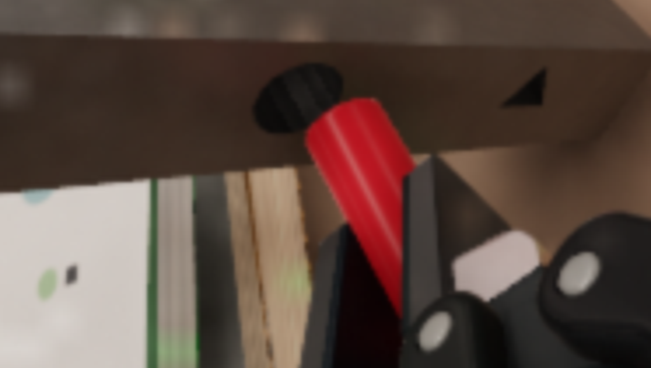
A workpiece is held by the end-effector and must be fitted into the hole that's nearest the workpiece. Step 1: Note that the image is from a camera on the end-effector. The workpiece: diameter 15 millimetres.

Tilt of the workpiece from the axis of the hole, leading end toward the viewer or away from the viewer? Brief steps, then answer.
Leading end at [341, 120]
20 mm back along its center line: [393, 213]
If it were straight, that would be at [391, 204]
The difference has a component of 11.6 px away from the viewer
At about 2.92 px/mm, that's 11.6 / 2.92 = 4.0 mm
Its tail end leans asin(4.0 / 20) = 12° that way, so its leading end points toward the viewer
Answer: Toward
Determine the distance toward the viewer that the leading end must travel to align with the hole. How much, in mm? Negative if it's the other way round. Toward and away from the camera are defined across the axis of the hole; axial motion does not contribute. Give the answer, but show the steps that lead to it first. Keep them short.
Leading end at [341, 120], hole at [299, 99]
Gap along the axis ≈ 6.5 mm
Pushed straight in, it lands at [326, 96]
Its miss has a component of 11.0 px away from the viewer
Scale that way ≈ 3.46 px/mm
Offset = 11.0 / 3.46 = 3.2 mm
Answer: 3.2
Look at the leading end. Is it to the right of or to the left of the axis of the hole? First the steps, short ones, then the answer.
Leading end at [341, 120], hole at [299, 99]
Gap along the axis ≈ 6.5 mm
Pushed straight in, it lands at [326, 96]
Its miss has a component of 25.5 px to the right
Scale that way ≈ 5.55 px/mm
Offset = 25.5 / 5.55 = 4.6 mm
Answer: Right
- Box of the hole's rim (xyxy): [253, 63, 342, 134]
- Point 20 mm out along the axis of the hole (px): [345, 181]
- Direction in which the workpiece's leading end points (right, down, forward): [-0.50, -0.77, 0.40]
